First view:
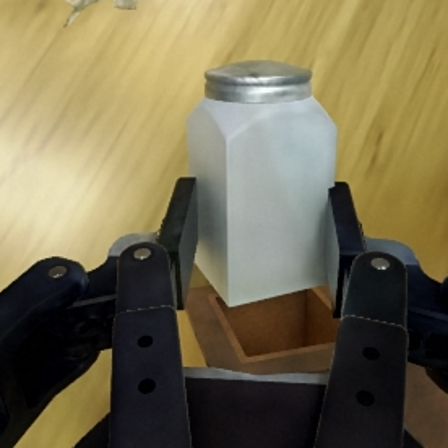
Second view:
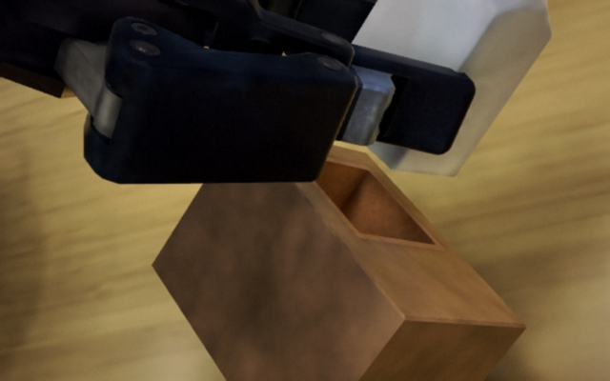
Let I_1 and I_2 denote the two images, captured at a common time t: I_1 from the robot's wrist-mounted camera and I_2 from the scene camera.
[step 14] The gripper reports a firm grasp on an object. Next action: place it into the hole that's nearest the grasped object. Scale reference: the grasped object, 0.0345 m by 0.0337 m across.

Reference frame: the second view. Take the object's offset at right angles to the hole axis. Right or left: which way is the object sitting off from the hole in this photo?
left
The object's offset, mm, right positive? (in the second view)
-4.7 mm
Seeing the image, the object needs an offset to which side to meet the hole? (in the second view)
The right
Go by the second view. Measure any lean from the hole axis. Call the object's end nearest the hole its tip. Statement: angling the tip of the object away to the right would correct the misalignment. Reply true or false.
false
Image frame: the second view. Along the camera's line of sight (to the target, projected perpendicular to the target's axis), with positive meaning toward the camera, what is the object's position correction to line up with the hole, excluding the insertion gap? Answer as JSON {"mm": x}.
{"mm": 7.0}
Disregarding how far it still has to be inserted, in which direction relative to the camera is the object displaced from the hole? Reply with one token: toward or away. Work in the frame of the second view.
away
